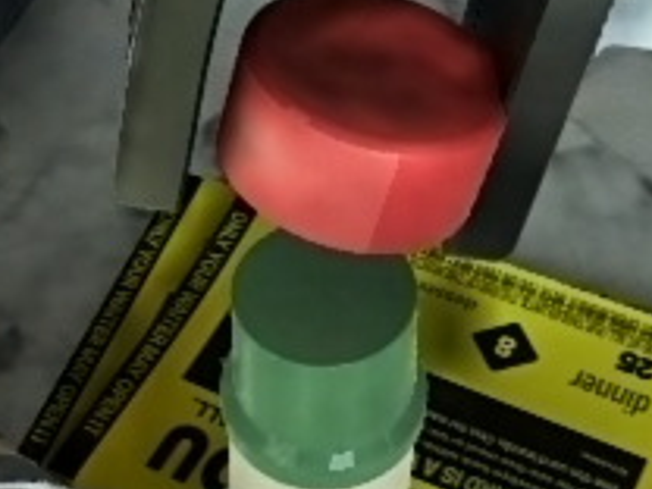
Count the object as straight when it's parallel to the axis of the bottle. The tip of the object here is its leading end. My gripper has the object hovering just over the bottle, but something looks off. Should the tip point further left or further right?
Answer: Further right.
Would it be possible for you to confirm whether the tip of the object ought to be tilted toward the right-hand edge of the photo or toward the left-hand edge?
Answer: It ought to be tilted toward the right-hand edge.
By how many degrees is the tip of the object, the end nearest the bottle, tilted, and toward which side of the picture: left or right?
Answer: 14° to the left
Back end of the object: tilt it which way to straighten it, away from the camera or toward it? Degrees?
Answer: Toward the camera, 8°
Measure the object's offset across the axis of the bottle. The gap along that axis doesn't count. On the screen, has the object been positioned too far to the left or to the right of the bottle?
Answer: It has been positioned too far to the right.
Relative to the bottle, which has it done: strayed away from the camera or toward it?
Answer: toward
